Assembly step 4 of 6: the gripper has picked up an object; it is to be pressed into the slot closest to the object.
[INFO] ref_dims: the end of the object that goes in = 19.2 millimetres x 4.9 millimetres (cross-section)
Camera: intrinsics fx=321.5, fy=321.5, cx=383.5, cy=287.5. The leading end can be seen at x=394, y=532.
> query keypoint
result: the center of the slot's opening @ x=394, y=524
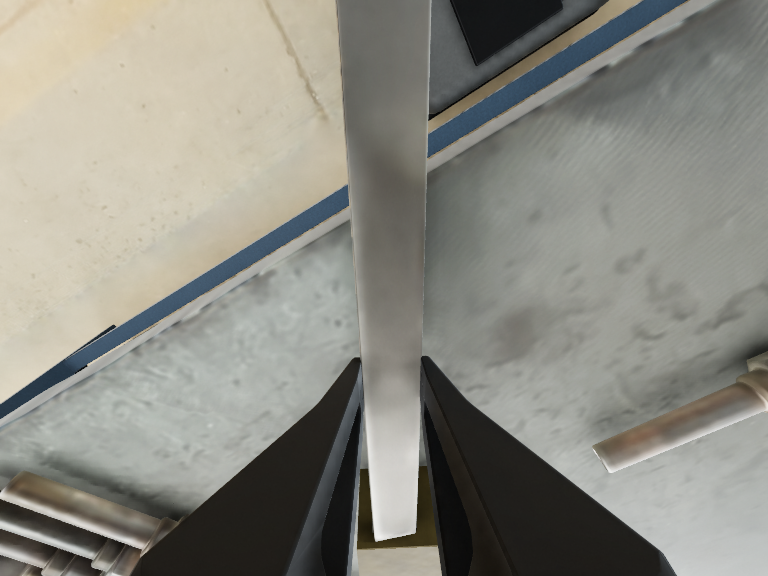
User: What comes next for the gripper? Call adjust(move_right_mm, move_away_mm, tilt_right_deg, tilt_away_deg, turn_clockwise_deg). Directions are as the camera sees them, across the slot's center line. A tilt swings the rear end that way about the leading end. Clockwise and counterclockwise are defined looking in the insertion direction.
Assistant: adjust(-0.1, 3.5, 0, 0, 8)
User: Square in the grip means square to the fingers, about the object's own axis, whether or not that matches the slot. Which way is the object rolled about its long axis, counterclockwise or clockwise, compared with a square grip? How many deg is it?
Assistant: Counterclockwise, 10 degrees
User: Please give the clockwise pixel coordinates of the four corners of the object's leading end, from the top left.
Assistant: x=373, y=530, x=413, y=522, x=416, y=533, x=374, y=542
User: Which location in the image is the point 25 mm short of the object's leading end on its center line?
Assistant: x=393, y=497
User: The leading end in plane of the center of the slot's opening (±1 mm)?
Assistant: Yes
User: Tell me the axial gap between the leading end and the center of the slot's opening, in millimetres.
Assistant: 0.0 mm
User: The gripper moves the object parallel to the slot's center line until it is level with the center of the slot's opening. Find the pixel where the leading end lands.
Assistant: x=394, y=532
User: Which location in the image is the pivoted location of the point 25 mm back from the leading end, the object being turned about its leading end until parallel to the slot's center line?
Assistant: x=394, y=497
